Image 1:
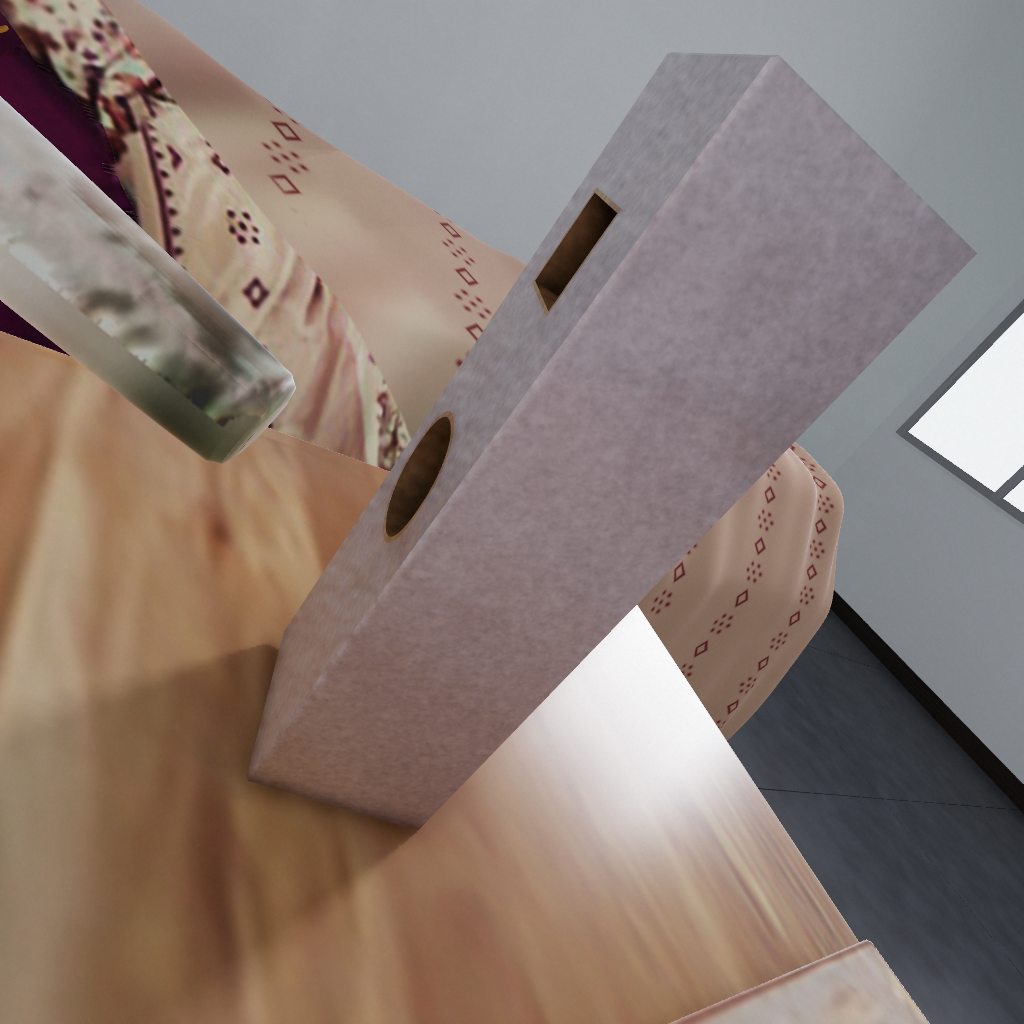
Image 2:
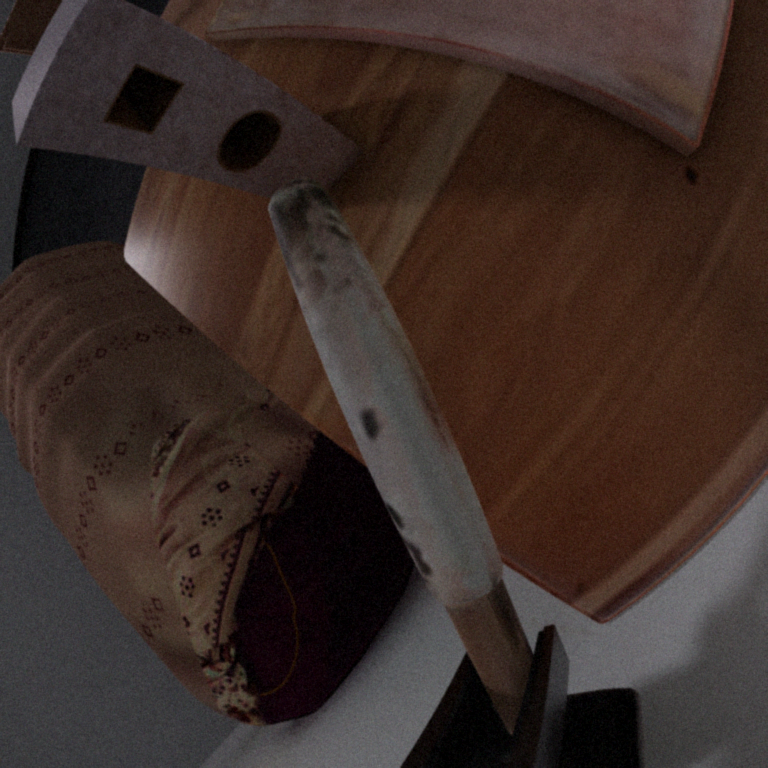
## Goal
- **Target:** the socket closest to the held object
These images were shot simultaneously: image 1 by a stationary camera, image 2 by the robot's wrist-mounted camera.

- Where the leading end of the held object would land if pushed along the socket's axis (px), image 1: [396, 494]
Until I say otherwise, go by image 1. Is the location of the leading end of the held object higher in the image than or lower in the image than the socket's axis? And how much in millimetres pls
Lower, 5 mm
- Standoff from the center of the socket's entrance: 30 mm
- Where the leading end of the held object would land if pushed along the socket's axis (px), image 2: [256, 157]
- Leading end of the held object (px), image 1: [262, 428]
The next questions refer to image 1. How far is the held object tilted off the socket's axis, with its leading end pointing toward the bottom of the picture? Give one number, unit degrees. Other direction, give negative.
15.5
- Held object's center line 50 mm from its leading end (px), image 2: [344, 304]
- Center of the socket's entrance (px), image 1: [417, 475]
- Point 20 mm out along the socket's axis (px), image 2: [276, 166]
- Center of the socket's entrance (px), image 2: [250, 142]
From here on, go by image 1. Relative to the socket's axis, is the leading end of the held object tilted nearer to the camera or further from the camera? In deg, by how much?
Nearer, 6.8°
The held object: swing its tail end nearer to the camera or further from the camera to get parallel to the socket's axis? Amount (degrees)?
Nearer, 6.8°
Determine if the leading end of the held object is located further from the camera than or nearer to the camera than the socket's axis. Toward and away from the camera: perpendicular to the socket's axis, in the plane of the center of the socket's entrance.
Further
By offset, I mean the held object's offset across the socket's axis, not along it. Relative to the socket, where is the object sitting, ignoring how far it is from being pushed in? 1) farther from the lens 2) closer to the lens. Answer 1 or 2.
1
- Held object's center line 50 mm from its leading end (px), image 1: [38, 233]
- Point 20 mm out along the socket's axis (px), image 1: [325, 428]
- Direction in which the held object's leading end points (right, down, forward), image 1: [0.71, 0.66, 0.25]
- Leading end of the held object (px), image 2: [295, 195]
